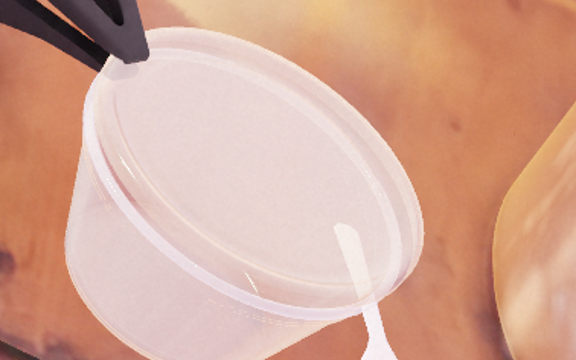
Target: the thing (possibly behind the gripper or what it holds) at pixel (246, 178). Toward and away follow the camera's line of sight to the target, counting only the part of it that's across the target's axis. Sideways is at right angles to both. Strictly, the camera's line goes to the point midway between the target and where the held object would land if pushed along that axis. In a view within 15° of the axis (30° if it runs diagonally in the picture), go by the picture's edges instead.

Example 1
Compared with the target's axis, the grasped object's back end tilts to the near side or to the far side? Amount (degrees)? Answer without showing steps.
0 degrees
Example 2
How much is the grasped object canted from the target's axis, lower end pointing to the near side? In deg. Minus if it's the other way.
0
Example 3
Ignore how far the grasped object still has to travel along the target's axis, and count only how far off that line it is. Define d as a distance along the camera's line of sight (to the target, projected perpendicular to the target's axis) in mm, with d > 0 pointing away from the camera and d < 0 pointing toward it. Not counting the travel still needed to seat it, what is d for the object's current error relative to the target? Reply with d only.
2
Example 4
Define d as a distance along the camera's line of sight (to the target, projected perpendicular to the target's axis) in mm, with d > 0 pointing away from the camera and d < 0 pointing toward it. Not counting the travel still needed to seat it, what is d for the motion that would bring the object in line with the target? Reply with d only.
-2
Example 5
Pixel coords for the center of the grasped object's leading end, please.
[254, 172]
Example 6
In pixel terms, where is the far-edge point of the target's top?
[304, 99]
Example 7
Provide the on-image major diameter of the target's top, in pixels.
363
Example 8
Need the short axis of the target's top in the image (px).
200
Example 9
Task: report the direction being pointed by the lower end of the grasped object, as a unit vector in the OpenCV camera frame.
[-0.46, 0.67, 0.58]
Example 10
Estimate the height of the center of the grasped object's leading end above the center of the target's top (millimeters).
3
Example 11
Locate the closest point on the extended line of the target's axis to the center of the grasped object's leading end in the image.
[250, 172]
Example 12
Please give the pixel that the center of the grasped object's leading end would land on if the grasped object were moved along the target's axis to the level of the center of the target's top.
[250, 177]
